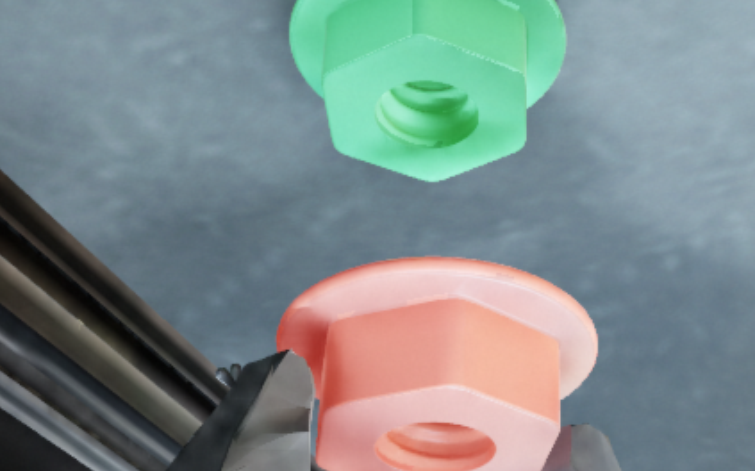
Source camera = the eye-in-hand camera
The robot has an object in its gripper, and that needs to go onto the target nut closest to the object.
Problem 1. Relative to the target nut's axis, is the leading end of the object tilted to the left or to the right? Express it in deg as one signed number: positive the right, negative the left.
0
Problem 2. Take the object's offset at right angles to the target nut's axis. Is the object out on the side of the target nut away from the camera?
Yes
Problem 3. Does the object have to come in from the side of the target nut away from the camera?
Yes
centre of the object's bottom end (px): (438, 341)
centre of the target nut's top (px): (425, 116)
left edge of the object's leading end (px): (277, 337)
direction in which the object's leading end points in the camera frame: [-0.02, -0.82, 0.57]
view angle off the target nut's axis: 49°
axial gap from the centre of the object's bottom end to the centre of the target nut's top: 29 mm
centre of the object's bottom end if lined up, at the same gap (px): (419, 327)
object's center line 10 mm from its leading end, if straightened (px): (436, 424)
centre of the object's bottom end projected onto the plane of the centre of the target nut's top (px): (442, 132)
